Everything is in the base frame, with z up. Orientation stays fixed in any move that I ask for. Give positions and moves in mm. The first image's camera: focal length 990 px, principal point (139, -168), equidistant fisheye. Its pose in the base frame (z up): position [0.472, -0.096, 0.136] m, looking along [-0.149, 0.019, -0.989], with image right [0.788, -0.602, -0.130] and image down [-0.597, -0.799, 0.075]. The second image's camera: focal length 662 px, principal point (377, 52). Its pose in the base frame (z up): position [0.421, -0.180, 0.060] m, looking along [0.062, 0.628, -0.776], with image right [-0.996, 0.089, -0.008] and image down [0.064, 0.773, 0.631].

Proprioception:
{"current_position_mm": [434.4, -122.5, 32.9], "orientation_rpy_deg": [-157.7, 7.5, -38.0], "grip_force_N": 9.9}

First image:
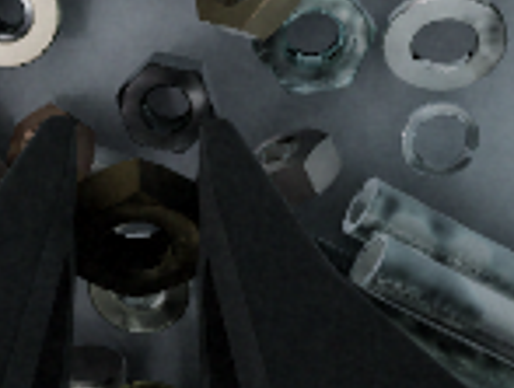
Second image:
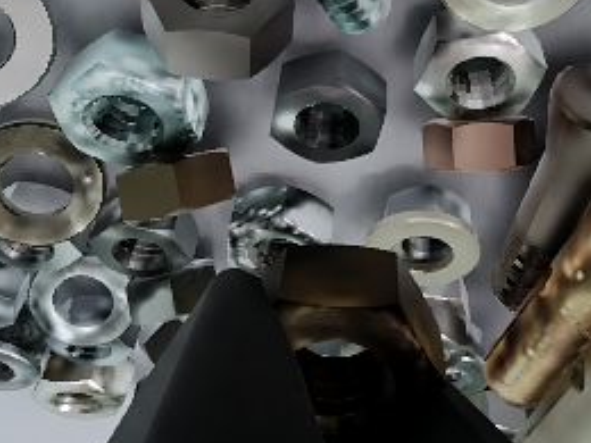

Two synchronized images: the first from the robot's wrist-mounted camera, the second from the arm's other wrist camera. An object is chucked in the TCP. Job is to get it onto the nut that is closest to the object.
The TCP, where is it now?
[434.4, -122.5, 32.9]

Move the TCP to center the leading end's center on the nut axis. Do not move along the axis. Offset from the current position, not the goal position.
[2.9, 2.4, 0.0]
